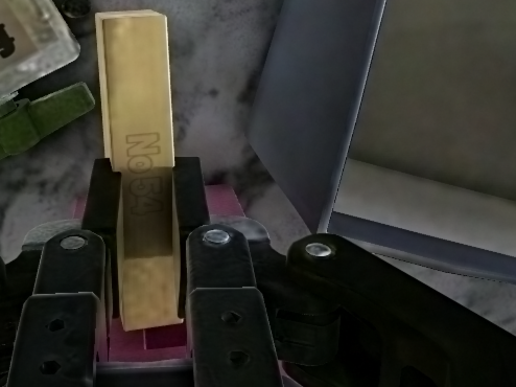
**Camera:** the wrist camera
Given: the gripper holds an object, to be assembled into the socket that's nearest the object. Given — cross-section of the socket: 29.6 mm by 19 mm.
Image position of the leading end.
[147, 305]
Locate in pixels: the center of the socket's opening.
[179, 318]
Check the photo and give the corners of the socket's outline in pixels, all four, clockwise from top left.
[142, 297], [209, 291], [221, 342], [144, 350]
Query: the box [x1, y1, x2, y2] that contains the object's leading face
[114, 282, 183, 332]
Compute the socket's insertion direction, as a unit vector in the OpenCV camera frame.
[0.06, 0.98, 0.17]
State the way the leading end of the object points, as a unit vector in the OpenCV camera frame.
[0.04, 0.98, 0.17]
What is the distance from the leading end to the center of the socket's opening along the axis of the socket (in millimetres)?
5.6
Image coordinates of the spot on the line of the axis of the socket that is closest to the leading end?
[177, 298]
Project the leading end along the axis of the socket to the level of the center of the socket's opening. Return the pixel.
[148, 325]
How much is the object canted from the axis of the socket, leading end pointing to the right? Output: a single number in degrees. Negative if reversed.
-1
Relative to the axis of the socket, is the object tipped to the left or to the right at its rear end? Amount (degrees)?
1° right
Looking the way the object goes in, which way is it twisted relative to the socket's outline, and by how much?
Counterclockwise, 6°
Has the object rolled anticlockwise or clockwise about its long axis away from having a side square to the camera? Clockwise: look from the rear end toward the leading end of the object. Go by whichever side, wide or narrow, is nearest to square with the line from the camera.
anticlockwise
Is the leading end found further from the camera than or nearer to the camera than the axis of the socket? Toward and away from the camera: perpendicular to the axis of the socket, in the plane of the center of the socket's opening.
nearer
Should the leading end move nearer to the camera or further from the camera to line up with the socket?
further
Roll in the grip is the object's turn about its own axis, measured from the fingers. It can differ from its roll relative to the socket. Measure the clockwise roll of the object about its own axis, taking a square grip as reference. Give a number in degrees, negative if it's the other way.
-8
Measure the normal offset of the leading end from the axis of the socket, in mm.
8.5
